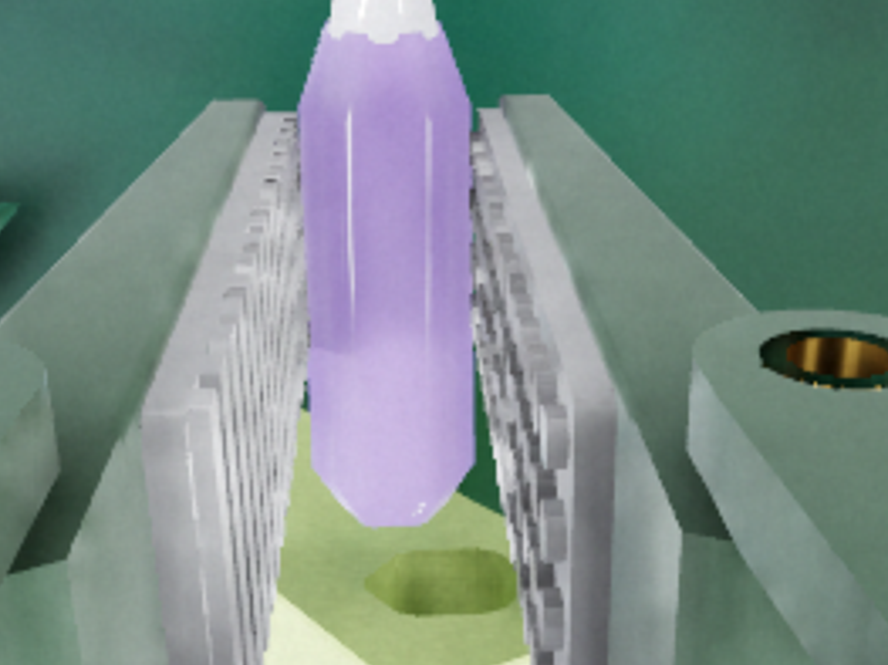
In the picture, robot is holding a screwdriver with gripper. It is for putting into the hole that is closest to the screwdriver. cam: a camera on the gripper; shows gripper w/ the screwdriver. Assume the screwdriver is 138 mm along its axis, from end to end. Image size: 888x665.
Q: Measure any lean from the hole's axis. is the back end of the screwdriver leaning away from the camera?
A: no
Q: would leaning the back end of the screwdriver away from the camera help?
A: yes
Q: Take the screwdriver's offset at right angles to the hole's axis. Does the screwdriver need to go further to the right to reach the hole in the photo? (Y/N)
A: Y
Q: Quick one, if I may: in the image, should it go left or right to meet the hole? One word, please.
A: right
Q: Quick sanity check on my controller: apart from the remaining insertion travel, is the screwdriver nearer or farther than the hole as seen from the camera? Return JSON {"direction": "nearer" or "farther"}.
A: {"direction": "farther"}
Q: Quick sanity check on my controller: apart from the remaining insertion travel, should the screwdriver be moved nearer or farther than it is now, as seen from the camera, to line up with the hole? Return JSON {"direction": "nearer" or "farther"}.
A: {"direction": "nearer"}
